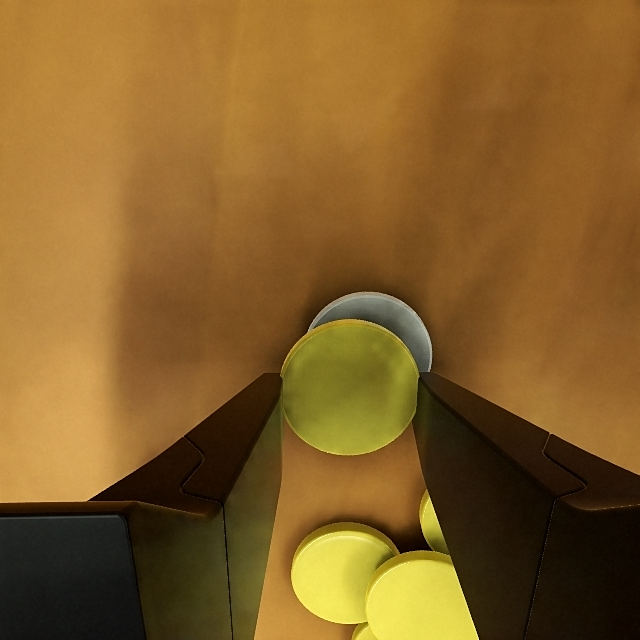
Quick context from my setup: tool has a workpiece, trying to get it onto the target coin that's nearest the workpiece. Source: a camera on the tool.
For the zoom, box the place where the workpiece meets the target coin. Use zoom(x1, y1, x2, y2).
zoom(200, 240, 500, 540)
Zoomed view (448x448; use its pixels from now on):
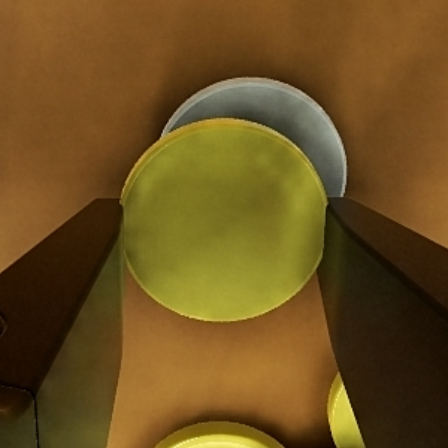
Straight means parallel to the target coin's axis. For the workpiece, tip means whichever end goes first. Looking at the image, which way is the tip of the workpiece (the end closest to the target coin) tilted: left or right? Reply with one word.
left
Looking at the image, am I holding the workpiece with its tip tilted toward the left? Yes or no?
Yes
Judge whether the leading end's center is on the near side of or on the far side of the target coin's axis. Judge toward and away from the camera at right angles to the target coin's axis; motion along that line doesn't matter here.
far side
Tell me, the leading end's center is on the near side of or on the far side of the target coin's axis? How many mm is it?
2.5 mm to the far side
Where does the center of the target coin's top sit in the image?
(249,176)
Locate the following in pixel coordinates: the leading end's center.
(222,216)
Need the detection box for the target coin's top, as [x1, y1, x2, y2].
[152, 82, 348, 264]
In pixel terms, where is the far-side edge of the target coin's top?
(256,265)
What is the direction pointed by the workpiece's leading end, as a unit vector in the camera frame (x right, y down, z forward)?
[-0.02, -0.26, 0.96]
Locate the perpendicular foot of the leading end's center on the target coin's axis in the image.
(252,197)
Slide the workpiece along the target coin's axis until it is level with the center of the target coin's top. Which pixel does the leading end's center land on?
(221,194)
